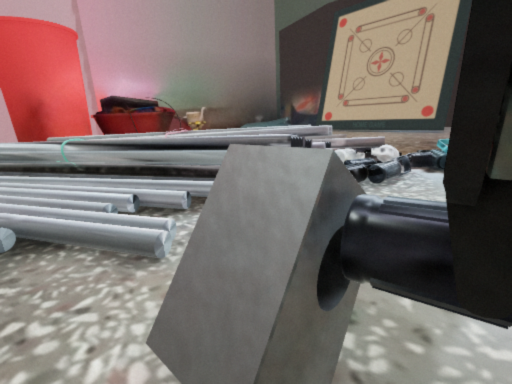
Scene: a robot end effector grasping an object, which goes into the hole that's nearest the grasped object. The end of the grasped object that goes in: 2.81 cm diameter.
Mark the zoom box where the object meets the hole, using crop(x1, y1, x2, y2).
crop(200, 120, 450, 370)
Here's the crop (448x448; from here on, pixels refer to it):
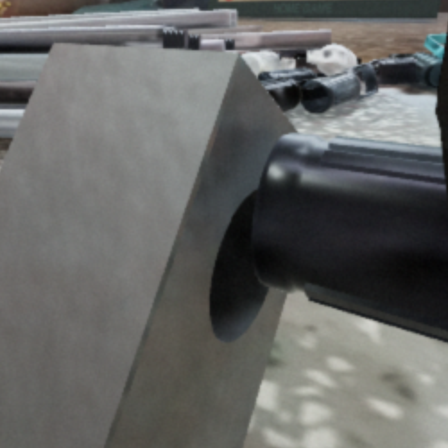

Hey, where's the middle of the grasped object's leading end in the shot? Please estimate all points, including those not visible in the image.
(278, 208)

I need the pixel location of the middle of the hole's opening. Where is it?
(249, 264)

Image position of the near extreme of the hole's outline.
(215, 258)

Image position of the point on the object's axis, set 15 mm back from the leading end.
(373, 227)

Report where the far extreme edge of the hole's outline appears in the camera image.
(275, 269)

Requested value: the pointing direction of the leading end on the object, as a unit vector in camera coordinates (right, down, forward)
[-0.79, -0.11, 0.60]

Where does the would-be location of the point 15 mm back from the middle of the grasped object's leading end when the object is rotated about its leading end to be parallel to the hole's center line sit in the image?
(371, 233)

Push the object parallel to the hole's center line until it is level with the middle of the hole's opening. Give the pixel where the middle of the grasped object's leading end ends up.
(261, 203)

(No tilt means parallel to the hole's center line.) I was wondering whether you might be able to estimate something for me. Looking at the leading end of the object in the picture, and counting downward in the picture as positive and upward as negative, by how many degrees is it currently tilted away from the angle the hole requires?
+4°

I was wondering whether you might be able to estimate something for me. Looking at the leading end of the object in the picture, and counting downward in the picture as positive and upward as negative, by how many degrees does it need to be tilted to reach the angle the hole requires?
-4°

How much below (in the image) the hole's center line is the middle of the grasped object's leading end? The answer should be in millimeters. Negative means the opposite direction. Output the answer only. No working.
-11.3

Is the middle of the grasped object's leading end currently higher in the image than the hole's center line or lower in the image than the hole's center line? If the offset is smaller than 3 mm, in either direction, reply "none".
higher

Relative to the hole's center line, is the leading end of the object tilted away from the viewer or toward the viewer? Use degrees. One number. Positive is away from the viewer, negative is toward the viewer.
-4

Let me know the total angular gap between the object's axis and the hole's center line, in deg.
5°

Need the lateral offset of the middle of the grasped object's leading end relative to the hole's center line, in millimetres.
11.4 mm
